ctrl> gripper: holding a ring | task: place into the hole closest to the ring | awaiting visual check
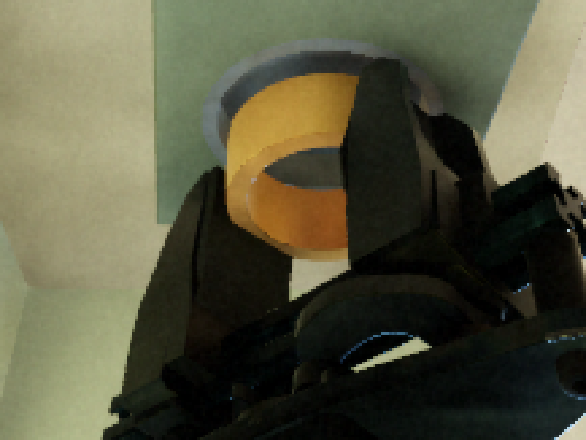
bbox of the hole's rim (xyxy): [216, 50, 428, 187]
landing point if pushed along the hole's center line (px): (323, 132)
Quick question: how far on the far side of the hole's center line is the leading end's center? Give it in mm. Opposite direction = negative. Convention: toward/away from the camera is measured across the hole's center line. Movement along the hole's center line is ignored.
+2.6
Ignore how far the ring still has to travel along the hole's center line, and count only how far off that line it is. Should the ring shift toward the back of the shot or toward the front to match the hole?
Toward the front
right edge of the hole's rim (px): (428, 120)
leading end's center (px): (324, 141)
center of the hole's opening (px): (321, 124)
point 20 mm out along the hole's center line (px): (325, 204)
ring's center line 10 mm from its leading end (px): (326, 179)
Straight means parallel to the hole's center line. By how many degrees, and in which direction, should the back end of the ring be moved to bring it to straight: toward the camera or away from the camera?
3°, away from the camera
